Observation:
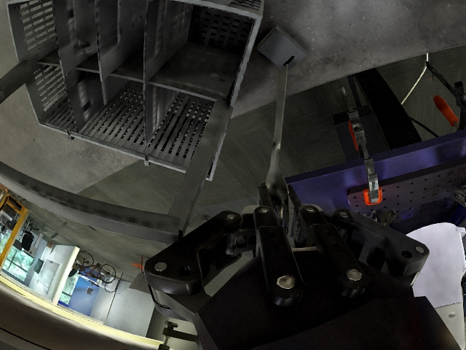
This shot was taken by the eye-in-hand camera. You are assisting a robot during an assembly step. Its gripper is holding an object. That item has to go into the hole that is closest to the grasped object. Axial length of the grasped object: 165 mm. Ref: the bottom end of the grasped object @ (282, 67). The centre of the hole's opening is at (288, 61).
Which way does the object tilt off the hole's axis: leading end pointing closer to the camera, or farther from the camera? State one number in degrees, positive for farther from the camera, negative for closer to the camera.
-18
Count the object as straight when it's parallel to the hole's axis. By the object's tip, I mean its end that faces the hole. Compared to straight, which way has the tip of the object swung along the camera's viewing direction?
Toward the camera
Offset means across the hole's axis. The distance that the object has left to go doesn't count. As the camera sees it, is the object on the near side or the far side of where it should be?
the far side
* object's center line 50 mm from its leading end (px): (282, 105)
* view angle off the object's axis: 41°
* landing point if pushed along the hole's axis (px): (282, 66)
